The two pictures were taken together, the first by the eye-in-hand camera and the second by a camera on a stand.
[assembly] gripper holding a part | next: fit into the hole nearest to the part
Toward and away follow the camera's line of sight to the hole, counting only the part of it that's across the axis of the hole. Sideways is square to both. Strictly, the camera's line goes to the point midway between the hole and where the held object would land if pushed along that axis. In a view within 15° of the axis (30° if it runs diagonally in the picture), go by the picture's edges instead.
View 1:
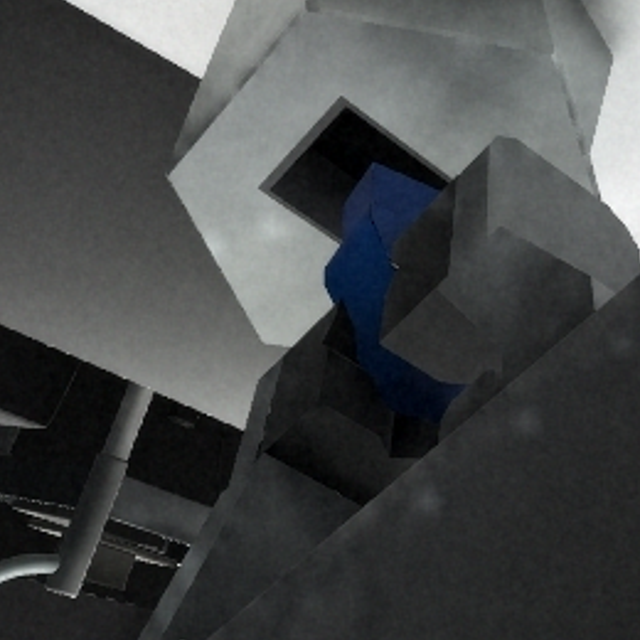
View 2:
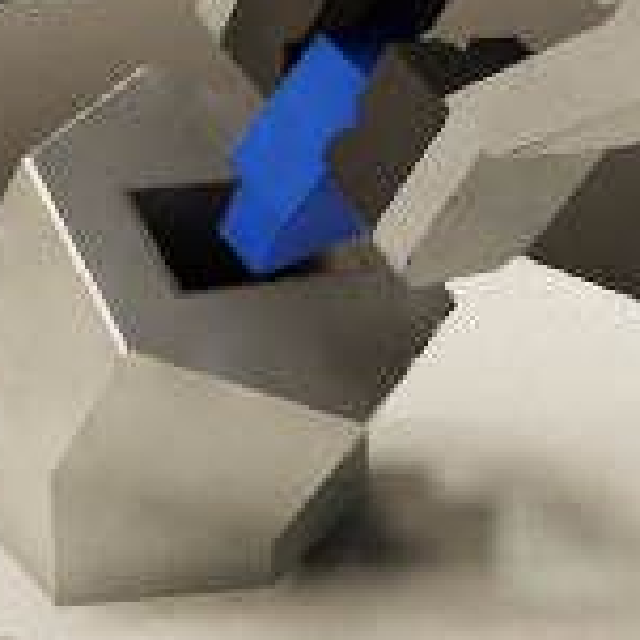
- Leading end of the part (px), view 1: [432, 215]
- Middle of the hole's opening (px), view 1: [394, 212]
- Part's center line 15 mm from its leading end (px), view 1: [441, 313]
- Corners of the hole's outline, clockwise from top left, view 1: [345, 105], [516, 233], [437, 305], [268, 190]
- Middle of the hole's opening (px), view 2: [247, 230]
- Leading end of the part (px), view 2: [301, 228]
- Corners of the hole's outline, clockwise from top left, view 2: [126, 190], [305, 174], [366, 268], [182, 292]
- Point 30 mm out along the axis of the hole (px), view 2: [375, 34]
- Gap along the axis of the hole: 8 mm
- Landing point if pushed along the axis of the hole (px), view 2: [270, 273]
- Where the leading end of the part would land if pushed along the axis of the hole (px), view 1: [432, 179]
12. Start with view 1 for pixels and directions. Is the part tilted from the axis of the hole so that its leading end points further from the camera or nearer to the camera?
Nearer
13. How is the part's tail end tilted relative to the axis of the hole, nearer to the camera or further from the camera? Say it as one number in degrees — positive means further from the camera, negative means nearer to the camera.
7
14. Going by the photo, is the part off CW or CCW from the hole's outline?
It's off 10° CCW.
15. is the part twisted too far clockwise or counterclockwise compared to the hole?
counterclockwise
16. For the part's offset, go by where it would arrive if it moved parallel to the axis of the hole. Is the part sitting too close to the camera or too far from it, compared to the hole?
Too close
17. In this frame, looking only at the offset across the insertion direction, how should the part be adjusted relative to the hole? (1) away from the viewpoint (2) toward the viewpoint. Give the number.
1
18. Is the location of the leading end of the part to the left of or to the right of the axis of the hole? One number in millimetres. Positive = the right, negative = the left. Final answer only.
4
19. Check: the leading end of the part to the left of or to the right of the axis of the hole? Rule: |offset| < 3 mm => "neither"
Right
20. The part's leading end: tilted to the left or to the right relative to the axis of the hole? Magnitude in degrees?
3° left
